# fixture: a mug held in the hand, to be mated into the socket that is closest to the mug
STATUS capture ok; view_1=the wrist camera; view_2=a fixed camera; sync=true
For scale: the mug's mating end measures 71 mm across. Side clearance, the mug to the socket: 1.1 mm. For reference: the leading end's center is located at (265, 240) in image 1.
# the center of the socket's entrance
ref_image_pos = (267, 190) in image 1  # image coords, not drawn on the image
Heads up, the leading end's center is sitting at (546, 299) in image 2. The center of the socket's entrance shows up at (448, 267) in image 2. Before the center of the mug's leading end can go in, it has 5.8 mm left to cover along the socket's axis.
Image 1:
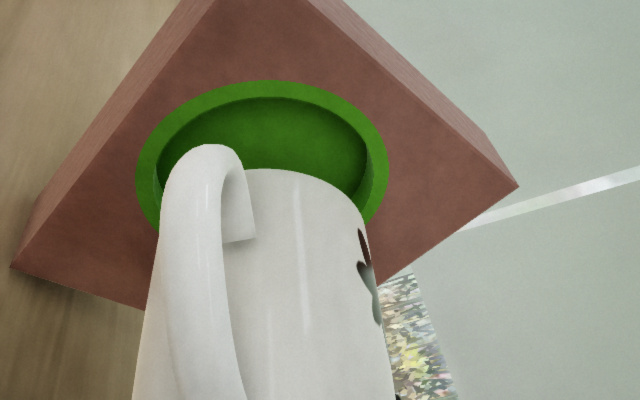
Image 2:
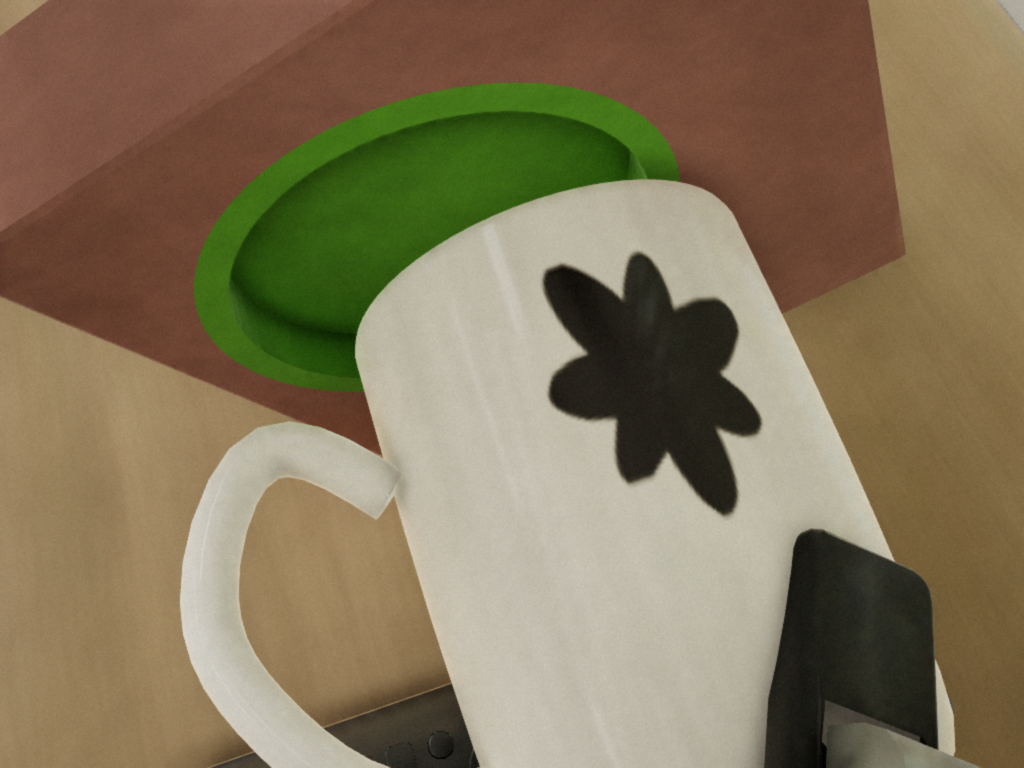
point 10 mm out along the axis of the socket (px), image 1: (269, 211)
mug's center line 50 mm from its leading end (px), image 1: (266, 377)
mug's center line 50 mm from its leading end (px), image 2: (646, 563)
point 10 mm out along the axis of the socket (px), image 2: (464, 316)
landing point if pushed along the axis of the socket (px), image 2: (536, 273)
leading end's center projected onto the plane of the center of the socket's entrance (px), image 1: (263, 227)
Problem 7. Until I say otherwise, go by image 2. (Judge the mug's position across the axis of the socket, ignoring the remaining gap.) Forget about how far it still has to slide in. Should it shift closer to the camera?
Yes
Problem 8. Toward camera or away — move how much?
11 mm toward the camera.
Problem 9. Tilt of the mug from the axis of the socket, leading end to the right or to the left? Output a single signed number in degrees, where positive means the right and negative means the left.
-1
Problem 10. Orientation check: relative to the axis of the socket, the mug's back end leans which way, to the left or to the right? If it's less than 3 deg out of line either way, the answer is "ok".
ok
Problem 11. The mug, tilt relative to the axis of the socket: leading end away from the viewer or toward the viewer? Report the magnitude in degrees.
toward, 5 deg
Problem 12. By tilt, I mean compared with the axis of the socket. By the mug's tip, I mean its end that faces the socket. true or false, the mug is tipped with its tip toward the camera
true
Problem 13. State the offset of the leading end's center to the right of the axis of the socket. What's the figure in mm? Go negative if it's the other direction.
14
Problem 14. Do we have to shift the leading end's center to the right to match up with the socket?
no
